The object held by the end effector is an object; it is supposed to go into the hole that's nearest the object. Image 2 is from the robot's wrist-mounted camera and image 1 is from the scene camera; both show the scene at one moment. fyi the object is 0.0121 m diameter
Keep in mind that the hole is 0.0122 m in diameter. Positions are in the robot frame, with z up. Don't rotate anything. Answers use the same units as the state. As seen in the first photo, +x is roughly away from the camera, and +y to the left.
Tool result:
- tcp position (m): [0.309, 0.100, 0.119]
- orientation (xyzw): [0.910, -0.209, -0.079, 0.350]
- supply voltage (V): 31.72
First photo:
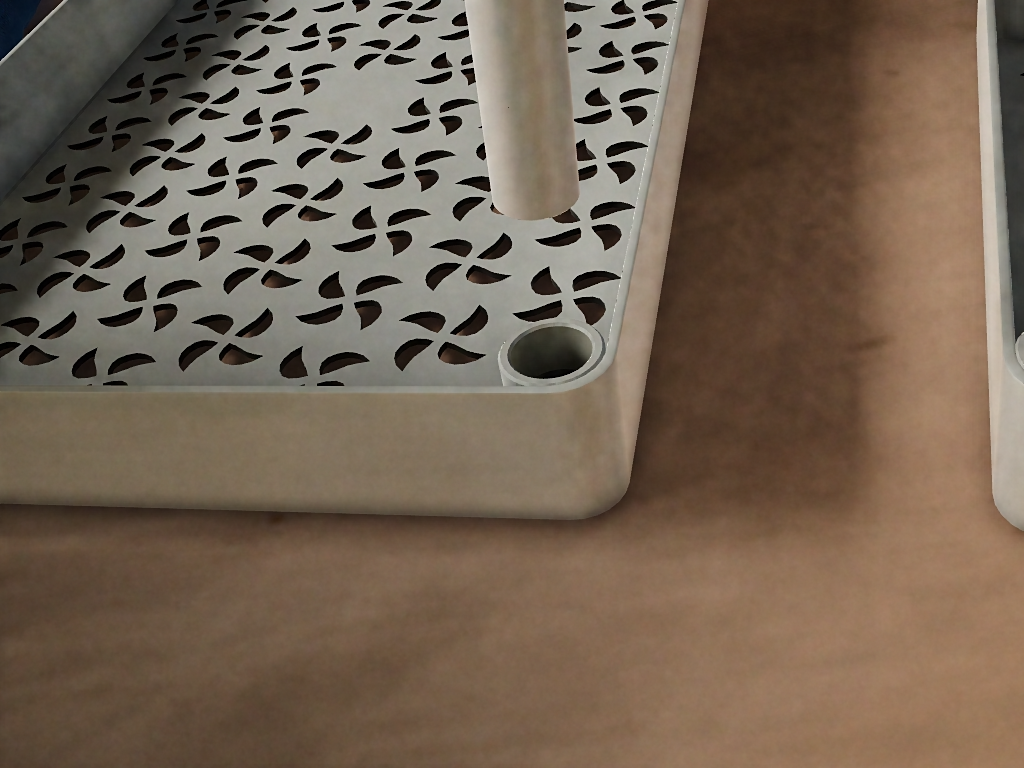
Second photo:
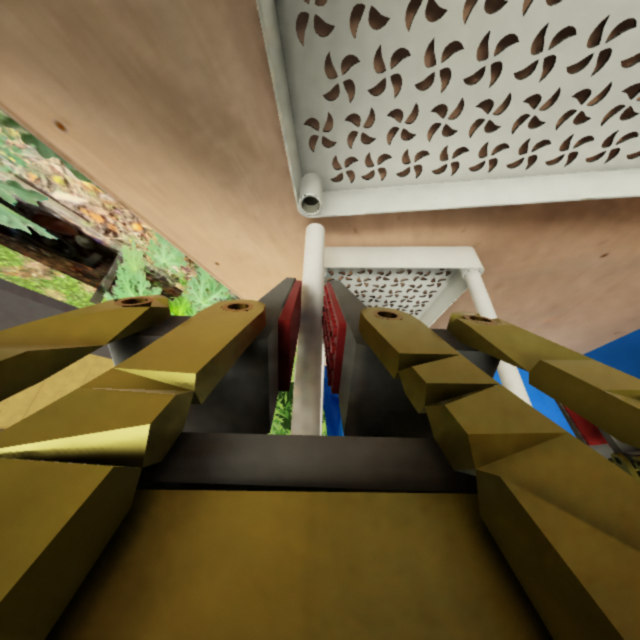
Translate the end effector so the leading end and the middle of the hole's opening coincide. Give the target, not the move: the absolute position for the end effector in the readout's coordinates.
[0.305, 0.102, 0.095]
